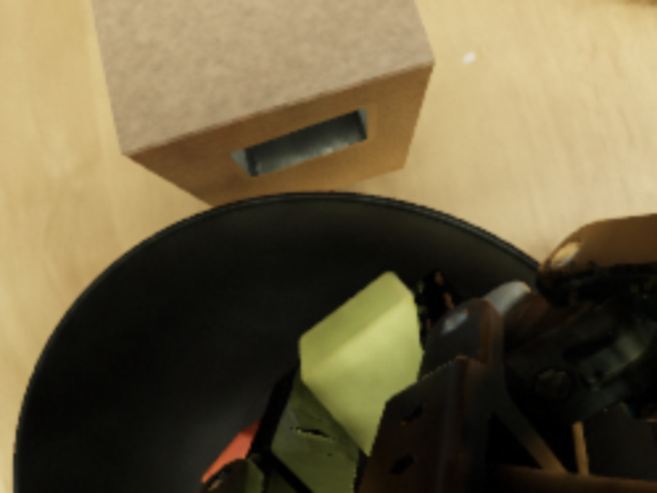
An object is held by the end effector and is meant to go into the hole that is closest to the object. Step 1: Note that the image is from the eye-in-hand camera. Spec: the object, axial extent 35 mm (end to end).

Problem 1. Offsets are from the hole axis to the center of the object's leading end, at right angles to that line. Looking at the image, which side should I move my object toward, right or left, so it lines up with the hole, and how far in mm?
Right, 2 mm

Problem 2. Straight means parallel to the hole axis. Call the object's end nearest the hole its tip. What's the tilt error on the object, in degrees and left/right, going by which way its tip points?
24° left

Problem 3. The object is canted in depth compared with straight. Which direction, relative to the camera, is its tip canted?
Toward the camera

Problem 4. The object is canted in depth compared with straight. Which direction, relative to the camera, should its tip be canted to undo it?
Away from the camera

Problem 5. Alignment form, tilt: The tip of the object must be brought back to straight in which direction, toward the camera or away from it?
The tip must be brought back 14° away from the camera.
